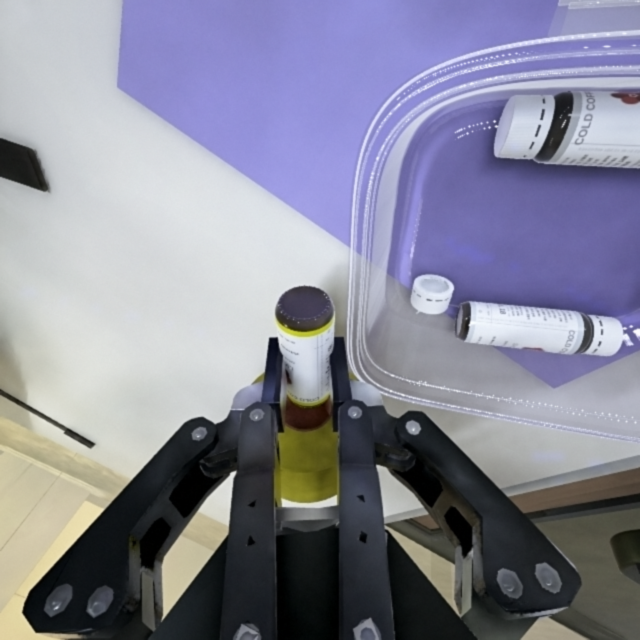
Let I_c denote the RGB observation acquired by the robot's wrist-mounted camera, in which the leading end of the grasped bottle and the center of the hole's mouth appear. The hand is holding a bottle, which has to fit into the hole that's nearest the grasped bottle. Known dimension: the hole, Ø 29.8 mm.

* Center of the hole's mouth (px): [305, 406]
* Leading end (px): [309, 396]
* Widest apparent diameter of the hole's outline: 52 px
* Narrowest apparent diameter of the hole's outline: 44 px
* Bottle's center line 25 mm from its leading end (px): [307, 369]
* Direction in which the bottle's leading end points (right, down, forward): [0.00, 0.69, 0.72]
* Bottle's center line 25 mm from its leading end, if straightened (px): [308, 365]

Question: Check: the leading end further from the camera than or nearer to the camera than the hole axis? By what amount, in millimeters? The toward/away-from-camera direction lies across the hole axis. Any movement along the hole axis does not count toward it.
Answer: Nearer, 2.3 mm

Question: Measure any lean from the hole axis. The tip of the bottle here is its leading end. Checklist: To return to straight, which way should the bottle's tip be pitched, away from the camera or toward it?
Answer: The tip should be pitched 6° toward the camera.

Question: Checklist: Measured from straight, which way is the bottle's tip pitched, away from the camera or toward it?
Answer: The tip is pitched 6° away from the camera.
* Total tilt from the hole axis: 6 degrees
